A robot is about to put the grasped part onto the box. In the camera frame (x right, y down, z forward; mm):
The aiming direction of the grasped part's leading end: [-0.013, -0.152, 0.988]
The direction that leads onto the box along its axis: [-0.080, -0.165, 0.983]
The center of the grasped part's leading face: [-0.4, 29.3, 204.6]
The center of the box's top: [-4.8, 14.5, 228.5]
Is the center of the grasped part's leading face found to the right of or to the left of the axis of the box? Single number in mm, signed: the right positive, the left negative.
2.3

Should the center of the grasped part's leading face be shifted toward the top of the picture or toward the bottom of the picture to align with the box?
up

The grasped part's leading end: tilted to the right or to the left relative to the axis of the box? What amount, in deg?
right, 4°

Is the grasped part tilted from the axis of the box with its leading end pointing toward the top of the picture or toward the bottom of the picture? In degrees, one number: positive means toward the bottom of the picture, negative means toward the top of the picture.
1
